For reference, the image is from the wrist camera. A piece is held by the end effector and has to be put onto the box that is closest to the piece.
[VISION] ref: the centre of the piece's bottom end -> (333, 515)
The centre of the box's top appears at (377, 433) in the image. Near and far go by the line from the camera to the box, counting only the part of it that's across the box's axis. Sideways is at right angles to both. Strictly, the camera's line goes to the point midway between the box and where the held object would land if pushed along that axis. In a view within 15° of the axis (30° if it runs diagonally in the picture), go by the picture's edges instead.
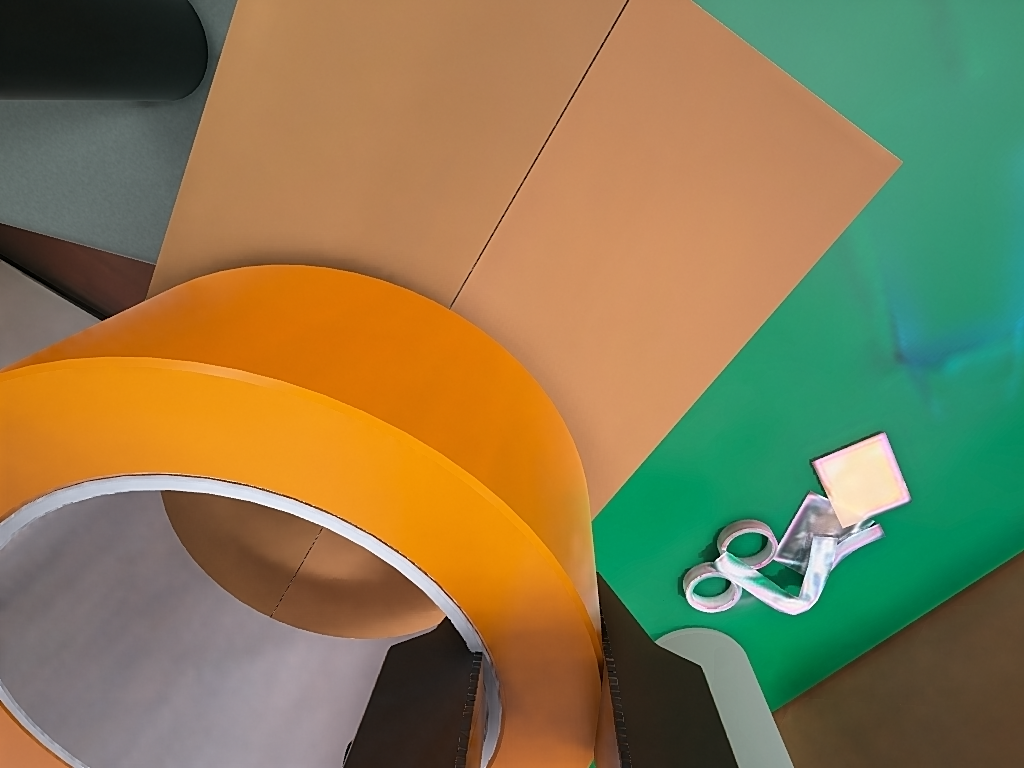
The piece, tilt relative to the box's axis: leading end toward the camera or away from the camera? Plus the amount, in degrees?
0 degrees

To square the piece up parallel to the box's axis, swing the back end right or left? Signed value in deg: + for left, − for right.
-1

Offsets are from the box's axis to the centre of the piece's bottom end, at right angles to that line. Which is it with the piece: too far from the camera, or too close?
Too far from the camera, 7 mm.

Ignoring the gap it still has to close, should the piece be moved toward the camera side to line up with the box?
Yes

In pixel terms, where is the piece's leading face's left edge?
(79, 401)

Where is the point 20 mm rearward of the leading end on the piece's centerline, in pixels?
(296, 584)

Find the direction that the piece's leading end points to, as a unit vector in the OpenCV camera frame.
[0.06, -0.44, 0.90]

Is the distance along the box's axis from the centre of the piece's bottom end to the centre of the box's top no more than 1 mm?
No

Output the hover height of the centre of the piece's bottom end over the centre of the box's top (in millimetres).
24

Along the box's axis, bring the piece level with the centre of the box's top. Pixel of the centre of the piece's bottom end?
(365, 453)

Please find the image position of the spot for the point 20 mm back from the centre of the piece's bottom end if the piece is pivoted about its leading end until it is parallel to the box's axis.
(297, 585)

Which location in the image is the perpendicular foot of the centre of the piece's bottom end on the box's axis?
(346, 493)
